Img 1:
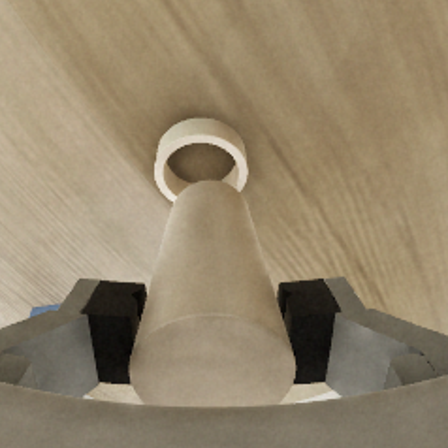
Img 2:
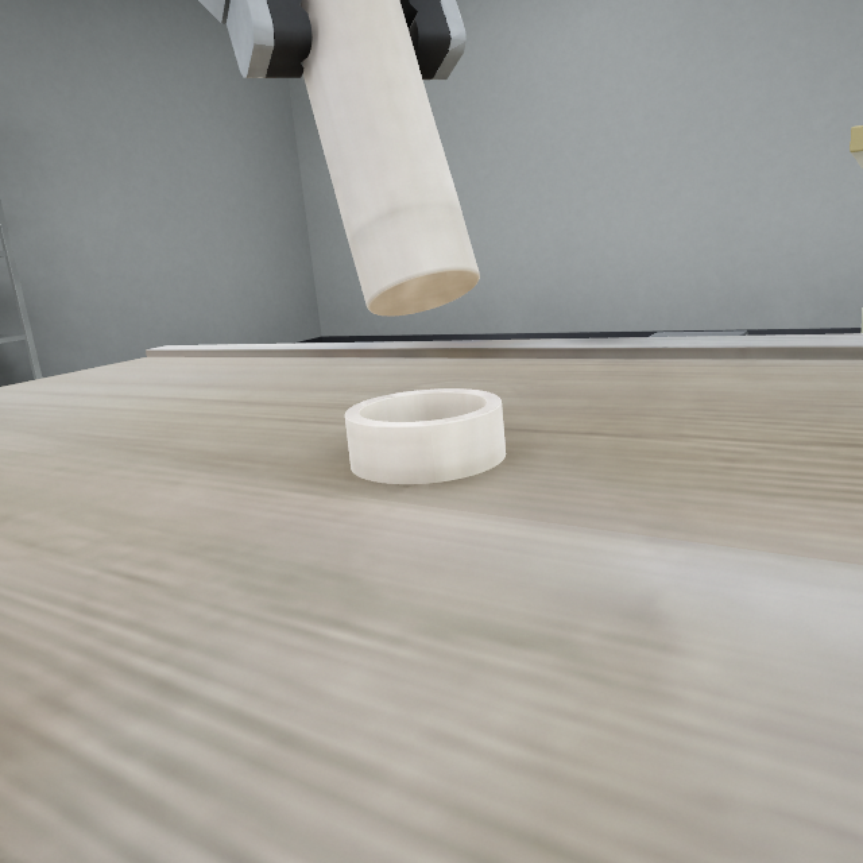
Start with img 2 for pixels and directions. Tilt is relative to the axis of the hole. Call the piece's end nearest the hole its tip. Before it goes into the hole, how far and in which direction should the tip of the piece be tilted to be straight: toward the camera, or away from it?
21° away from the camera

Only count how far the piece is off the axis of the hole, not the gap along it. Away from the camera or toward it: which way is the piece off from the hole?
away

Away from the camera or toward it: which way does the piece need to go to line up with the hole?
toward

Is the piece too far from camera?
Yes

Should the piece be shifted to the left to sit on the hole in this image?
Yes

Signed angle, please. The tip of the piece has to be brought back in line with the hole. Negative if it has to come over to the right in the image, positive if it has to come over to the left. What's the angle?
10°
